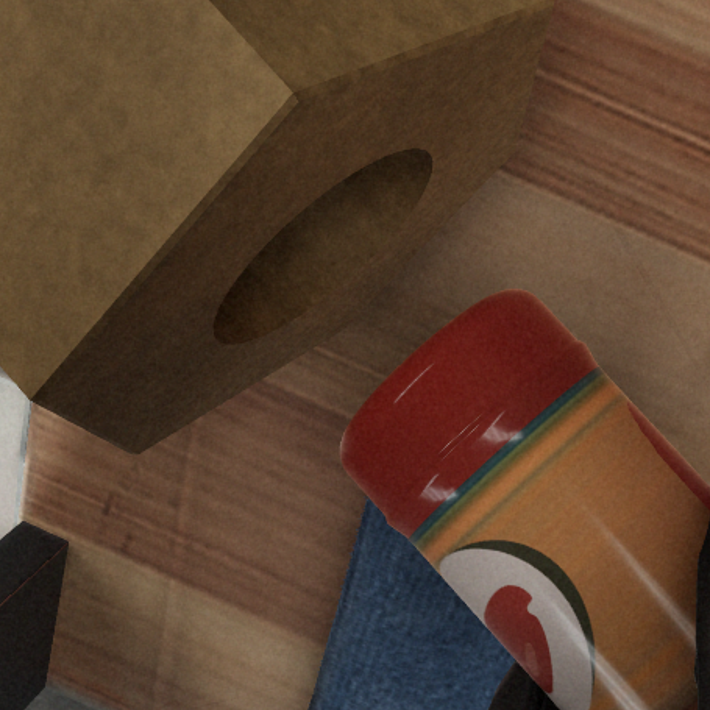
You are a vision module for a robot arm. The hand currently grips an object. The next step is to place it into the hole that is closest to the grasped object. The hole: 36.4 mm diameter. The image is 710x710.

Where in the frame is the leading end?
(425, 363)
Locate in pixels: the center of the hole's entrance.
(327, 249)
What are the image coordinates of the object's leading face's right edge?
(514, 283)
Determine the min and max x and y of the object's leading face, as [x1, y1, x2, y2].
[332, 280, 514, 444]
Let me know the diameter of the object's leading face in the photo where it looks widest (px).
241 px
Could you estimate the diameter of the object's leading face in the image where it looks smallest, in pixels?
39 px
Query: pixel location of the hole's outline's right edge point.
(432, 158)
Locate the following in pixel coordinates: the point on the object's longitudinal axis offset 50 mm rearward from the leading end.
(685, 649)
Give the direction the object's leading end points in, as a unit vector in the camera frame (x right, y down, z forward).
[-0.67, -0.74, 0.07]
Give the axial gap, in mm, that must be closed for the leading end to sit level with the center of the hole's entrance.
19.3 mm
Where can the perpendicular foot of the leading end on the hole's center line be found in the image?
(426, 359)
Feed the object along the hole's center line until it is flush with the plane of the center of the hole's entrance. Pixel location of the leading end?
(329, 256)
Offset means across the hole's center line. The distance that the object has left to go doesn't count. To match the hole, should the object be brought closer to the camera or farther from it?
Closer
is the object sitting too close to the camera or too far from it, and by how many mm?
too far from the camera, 2.6 mm
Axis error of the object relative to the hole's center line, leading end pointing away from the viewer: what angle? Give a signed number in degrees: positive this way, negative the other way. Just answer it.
+1
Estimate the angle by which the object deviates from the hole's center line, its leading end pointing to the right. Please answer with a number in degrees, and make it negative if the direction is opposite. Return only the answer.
0
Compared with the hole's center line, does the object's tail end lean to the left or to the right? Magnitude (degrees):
0°
